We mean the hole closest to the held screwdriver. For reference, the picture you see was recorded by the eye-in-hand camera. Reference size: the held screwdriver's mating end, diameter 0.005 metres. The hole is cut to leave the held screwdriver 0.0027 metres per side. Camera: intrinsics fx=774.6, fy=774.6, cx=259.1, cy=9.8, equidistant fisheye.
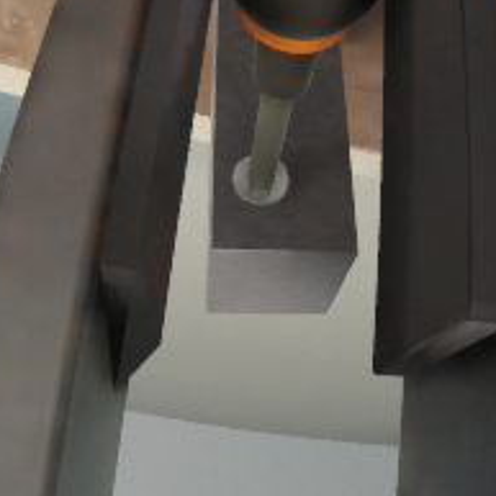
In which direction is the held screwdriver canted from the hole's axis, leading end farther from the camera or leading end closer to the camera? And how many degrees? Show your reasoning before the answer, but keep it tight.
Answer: If it were straight, the held screwdriver would be seen about 27° from end-on
It's seen about 22° from end-on
Its back end leans 27 - 22 = 5° closer to the camera, so its leading end points farther from the camera
=> 5° farther

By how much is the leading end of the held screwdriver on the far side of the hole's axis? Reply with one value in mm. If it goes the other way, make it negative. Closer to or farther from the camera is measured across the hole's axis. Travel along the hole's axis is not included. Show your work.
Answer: Leading end at (257, 194), hole at (260, 179)
Gap along the axis ≈ 0.2 mm
Pushed straight in, it lands at (257, 194)
Its miss has a component of 15.9 px closer to the camera
Scale that way ≈ 4.49 px/mm
Offset = 15.9 / 4.49 = 3.5 mm
=> -3.5
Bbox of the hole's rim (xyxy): [234, 156, 287, 202]
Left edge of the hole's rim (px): (234, 174)
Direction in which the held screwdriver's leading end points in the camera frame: [-0.08, 0.57, 0.82]
